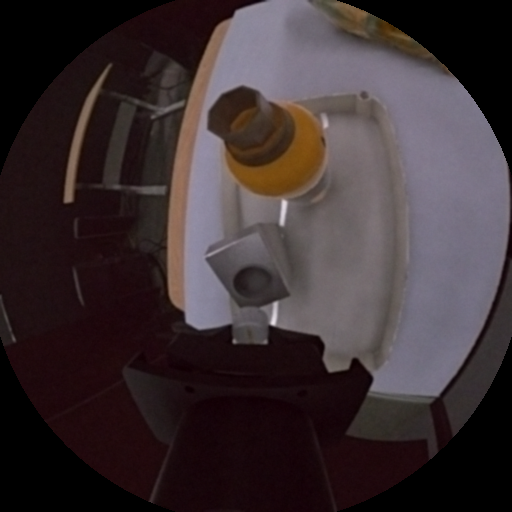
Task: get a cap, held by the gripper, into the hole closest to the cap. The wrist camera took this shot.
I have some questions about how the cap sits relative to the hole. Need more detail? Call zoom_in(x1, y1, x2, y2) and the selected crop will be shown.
zoom_in(210, 250, 330, 370)
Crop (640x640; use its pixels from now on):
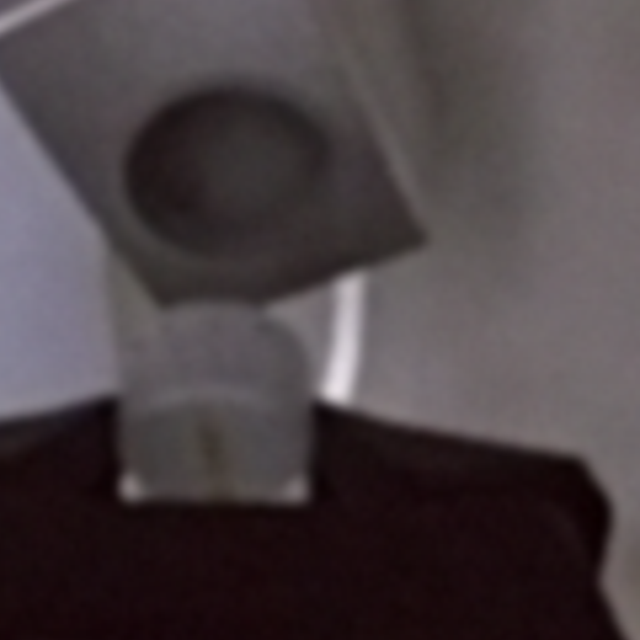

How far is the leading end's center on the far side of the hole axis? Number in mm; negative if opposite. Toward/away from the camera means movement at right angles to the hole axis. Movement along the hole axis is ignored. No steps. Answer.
22.8

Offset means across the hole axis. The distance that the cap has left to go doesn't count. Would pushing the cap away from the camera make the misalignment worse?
Yes

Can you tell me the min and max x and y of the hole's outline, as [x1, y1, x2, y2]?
[122, 87, 336, 260]

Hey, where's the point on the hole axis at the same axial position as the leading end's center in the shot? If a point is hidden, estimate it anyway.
[231, 265]

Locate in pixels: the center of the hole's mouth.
[230, 179]

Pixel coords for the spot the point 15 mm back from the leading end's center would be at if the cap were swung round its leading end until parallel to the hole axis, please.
[217, 436]

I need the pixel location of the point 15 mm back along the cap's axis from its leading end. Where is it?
[215, 436]

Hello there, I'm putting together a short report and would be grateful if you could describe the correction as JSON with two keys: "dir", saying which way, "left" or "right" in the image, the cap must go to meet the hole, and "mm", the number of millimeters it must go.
{"dir": "right", "mm": 2.4}

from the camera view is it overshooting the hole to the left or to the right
to the left

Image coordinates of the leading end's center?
[217, 367]

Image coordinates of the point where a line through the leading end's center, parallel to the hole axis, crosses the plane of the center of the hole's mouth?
[217, 278]

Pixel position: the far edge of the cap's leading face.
[218, 425]
